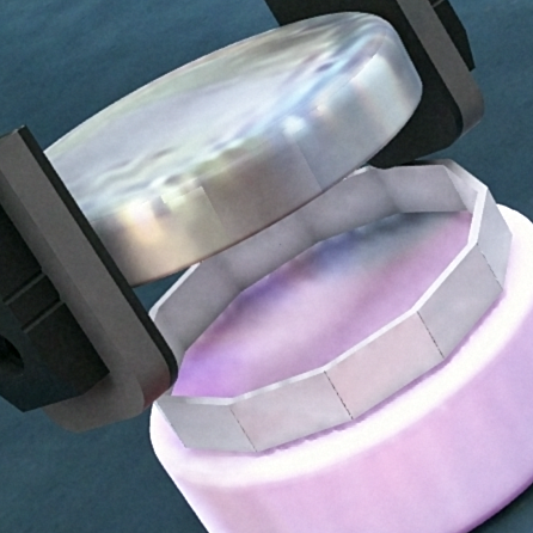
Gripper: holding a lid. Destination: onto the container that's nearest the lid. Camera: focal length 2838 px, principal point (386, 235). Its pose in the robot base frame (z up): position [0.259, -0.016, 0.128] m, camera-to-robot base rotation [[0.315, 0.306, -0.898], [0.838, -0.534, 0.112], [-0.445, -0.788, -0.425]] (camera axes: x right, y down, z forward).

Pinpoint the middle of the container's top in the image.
(308, 276)
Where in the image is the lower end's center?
(218, 186)
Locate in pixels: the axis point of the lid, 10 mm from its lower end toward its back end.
(183, 121)
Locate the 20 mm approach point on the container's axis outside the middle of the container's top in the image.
(239, 158)
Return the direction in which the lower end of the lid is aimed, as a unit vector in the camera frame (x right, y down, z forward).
[0.44, 0.85, 0.29]
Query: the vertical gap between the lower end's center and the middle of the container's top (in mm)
18 mm
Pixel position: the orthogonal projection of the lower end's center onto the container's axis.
(246, 171)
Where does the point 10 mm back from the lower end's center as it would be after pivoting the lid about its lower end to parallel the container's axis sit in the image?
(182, 125)
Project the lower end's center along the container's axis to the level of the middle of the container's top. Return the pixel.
(280, 291)
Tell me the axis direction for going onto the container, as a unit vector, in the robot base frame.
[0.00, 0.00, -1.00]
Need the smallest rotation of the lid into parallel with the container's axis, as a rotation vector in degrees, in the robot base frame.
[3, 8, 0]
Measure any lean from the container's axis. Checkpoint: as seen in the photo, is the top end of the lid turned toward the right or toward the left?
right
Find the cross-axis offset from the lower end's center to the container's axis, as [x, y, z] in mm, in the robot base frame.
[0.7, 4.2, 0.0]
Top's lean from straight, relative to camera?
8° away from the camera.
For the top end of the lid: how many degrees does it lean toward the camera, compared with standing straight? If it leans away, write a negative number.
-8°
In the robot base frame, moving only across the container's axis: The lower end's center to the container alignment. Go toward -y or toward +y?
+y
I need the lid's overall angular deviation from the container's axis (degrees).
9°
